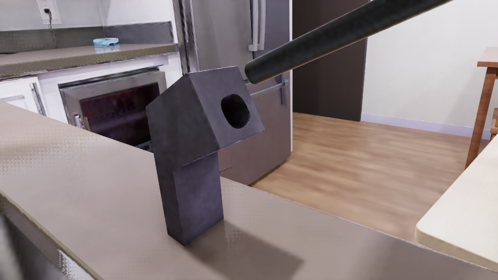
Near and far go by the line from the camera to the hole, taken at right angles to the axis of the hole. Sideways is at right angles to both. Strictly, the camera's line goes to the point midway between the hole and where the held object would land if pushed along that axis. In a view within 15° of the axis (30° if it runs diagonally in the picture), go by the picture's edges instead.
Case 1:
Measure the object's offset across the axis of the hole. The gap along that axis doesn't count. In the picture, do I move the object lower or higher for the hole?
Move it lower in the picture.
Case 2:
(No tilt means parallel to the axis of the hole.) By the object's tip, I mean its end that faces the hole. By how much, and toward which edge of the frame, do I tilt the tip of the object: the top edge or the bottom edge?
7° toward the bottom edge
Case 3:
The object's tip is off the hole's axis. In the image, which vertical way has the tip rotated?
Up
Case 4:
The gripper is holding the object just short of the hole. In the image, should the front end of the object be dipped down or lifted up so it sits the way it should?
down
